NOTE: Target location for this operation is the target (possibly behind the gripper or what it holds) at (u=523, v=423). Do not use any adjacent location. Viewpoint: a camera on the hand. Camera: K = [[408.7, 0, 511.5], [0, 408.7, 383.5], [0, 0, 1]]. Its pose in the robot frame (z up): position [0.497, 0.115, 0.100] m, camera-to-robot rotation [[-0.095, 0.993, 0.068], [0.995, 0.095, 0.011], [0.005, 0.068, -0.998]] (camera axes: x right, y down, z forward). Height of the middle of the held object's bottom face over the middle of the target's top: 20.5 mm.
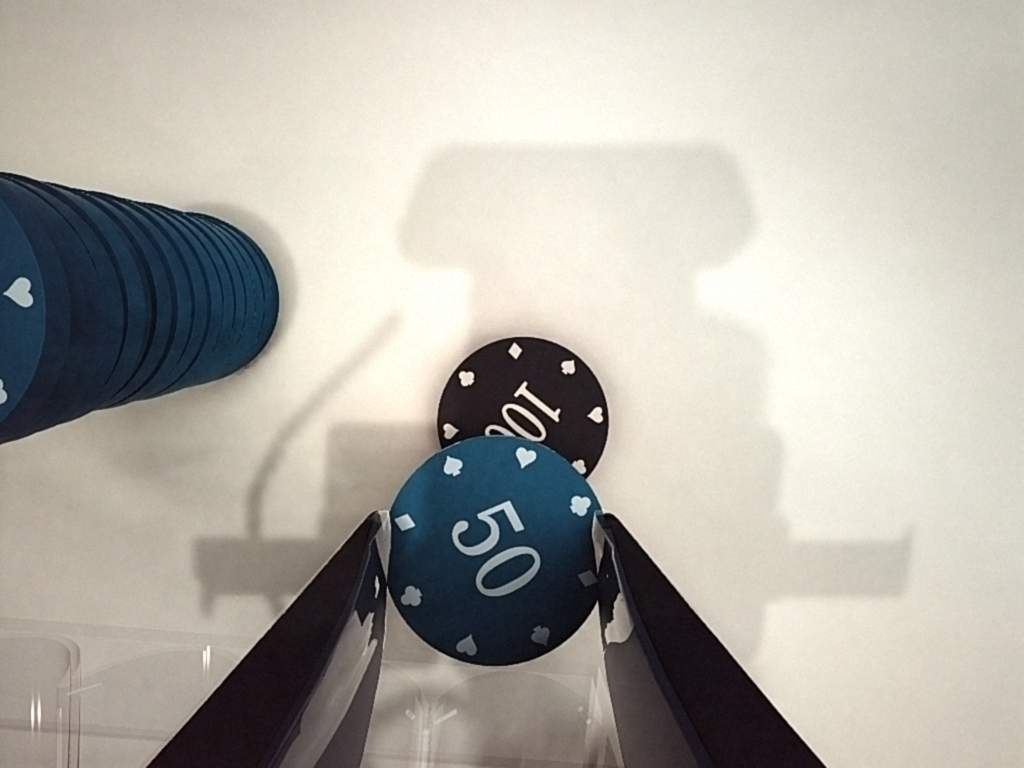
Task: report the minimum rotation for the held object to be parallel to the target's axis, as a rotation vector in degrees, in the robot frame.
[1, 6, 0]
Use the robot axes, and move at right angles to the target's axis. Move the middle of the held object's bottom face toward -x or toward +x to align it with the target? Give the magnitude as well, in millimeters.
18.5 mm -x
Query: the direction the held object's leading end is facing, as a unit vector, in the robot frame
[0.10, -0.01, -0.99]
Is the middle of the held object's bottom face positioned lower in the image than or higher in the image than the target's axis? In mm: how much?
18.1 mm lower
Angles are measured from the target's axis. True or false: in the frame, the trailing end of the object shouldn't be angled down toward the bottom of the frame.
False
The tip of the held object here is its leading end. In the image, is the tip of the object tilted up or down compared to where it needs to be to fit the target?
down
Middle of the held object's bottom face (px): (496,544)
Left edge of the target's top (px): (436,423)
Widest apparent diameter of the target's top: 173 px
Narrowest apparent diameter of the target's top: 169 px
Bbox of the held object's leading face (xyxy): [387, 435, 604, 654]
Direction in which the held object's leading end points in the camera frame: [-0.03, 0.03, 1.00]
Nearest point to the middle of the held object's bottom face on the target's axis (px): (526,442)
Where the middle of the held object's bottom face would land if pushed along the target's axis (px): (499,502)
